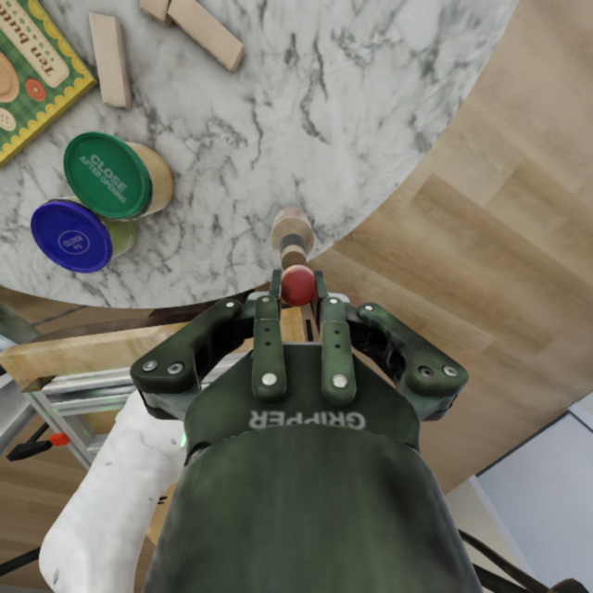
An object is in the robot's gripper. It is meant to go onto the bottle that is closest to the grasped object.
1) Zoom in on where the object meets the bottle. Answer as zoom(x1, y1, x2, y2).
zoom(250, 230, 350, 330)
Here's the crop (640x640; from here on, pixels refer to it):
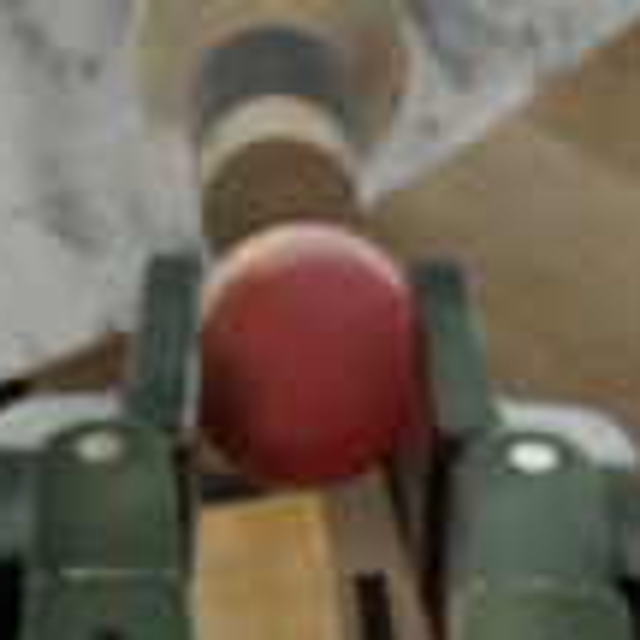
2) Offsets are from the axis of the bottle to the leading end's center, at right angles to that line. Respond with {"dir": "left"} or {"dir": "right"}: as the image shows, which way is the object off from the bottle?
{"dir": "right"}
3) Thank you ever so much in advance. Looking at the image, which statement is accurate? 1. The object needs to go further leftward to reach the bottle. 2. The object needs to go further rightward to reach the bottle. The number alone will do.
1
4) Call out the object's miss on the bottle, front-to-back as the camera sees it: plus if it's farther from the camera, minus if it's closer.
+2 mm
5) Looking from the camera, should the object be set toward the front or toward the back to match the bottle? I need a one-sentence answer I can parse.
It should be set toward the front.
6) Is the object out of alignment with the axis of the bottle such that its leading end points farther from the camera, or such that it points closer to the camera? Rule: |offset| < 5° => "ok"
farther
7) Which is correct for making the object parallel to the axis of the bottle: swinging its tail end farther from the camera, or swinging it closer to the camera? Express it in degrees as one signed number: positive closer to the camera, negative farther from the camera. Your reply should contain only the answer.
-9
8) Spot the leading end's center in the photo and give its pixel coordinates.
[304, 334]
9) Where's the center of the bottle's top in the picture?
[280, 214]
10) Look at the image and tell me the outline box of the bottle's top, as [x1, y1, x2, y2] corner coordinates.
[200, 137, 360, 289]
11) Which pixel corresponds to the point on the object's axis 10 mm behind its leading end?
[308, 356]
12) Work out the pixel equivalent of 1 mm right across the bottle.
7.6
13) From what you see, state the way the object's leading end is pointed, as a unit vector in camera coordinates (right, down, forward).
[-0.04, -0.30, 0.95]
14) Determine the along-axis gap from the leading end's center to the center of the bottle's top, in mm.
34
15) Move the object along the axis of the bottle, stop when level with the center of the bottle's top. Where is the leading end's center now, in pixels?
[294, 231]
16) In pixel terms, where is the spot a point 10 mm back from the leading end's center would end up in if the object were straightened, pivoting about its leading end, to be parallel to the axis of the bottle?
[307, 370]
